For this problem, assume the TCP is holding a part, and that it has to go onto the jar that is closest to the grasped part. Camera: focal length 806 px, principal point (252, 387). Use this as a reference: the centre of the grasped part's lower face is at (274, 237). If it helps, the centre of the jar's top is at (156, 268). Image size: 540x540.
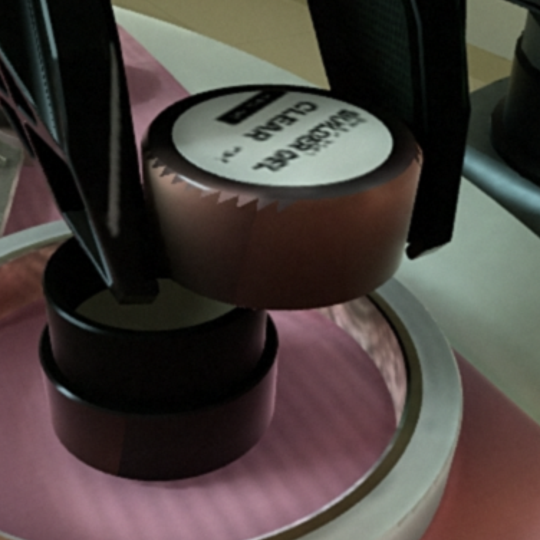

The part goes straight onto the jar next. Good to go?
Not yet. Shift the part 17 mm left and 1 mm towards the camera. Then slide it straight on.
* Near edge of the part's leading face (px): (283, 314)
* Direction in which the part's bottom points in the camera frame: [-0.03, 0.75, 0.66]
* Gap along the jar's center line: 4 mm
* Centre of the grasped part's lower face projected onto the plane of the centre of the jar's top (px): (273, 263)
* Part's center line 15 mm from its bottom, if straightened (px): (279, 137)
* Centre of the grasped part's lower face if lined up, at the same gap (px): (154, 242)
